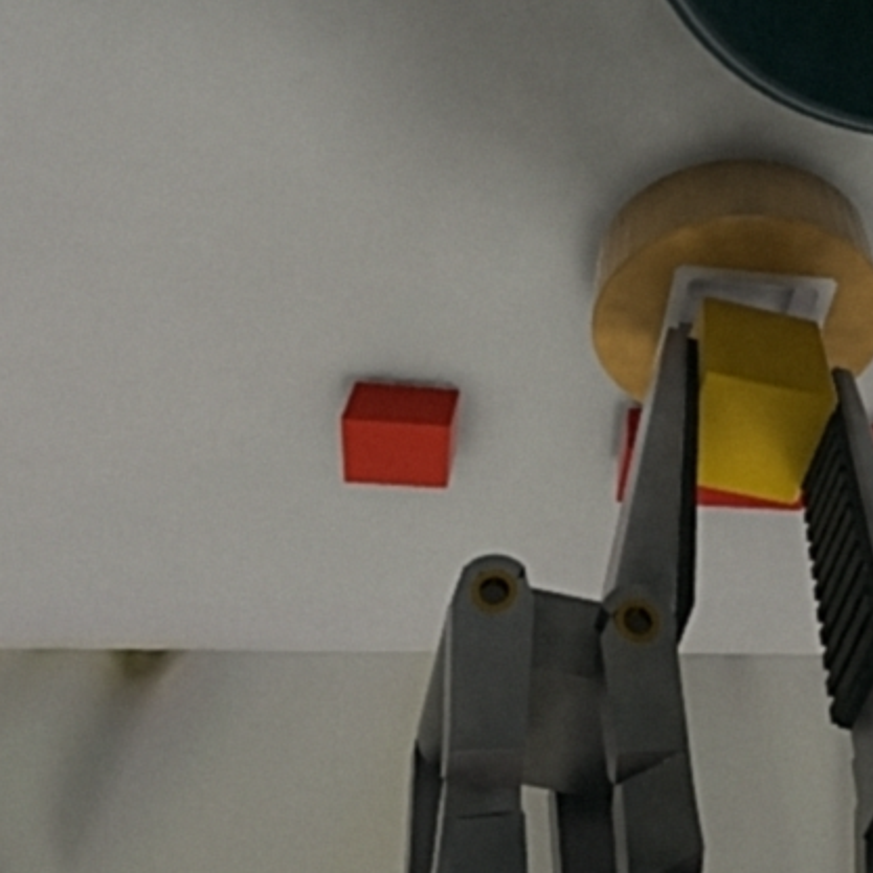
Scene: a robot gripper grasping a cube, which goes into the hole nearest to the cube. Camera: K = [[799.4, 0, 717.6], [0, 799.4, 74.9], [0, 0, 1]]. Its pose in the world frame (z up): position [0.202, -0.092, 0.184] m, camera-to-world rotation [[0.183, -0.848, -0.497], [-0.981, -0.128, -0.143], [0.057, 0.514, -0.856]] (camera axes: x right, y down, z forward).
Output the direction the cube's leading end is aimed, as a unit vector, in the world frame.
[-0.20, -0.06, -0.98]
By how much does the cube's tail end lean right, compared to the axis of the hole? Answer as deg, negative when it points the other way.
0
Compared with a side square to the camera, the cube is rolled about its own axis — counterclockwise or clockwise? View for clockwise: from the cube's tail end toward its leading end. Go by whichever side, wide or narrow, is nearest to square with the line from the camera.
clockwise
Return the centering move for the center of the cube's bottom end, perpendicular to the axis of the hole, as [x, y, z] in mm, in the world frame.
[2.1, 0.4, 0.0]
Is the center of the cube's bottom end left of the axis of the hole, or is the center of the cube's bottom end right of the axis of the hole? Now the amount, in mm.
left, 0.2 mm
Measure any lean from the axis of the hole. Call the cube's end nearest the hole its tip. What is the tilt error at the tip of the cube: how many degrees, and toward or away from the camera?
12° away from the camera
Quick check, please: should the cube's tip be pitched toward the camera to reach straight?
Yes
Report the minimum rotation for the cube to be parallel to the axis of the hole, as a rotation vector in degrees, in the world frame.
[4, -11, 0]
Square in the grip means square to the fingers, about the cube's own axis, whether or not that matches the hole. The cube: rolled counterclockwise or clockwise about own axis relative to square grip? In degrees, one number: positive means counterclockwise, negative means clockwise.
0
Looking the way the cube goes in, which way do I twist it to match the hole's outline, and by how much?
Counterclockwise, 6°
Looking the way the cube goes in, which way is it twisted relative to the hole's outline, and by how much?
Clockwise, 6°
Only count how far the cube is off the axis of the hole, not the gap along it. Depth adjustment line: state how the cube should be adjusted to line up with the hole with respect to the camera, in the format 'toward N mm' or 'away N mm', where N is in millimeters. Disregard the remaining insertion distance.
toward 2.2 mm
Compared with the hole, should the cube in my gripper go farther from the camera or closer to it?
It should go closer to the camera.
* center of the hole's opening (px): (741, 331)
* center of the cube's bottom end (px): (743, 357)
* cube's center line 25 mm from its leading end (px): (751, 435)
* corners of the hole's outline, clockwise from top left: (689, 277), (820, 289), (789, 380), (667, 370)
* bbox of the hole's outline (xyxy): [667, 277, 820, 380]
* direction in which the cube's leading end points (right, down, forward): [-0.03, -0.33, 0.94]
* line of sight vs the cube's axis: 39 deg
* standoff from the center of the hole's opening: 6.0 mm
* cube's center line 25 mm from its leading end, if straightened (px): (753, 452)
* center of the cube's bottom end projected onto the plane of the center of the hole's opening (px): (741, 337)
